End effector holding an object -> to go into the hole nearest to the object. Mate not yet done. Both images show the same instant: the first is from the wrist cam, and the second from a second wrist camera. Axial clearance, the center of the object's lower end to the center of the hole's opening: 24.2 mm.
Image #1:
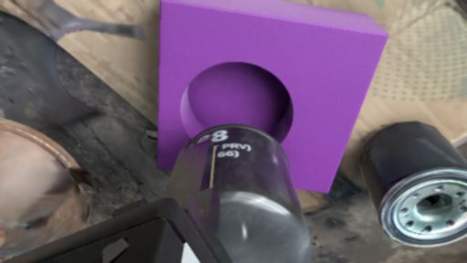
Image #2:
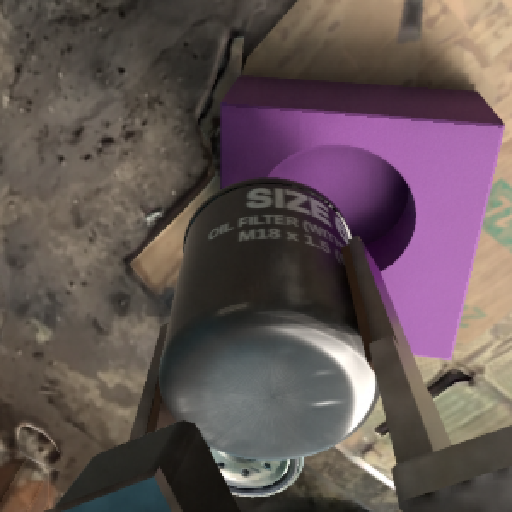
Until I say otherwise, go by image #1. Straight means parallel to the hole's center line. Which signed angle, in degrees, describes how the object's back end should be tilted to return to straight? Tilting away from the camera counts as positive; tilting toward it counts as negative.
+8°

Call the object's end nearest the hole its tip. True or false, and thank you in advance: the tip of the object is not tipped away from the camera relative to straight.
False

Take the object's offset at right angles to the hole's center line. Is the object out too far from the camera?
Yes

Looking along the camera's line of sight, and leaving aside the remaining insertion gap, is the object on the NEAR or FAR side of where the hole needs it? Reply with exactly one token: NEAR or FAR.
FAR
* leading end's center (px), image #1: (232, 174)
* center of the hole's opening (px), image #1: (236, 115)
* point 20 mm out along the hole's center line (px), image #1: (234, 133)
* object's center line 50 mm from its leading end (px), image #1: (233, 230)
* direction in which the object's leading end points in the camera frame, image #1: [-0.01, -0.41, 0.91]
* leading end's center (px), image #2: (267, 247)
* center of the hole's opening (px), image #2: (334, 217)
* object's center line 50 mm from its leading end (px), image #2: (269, 345)
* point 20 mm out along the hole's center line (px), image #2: (333, 242)
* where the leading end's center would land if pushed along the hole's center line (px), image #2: (274, 216)
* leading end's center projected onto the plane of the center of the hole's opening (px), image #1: (235, 150)
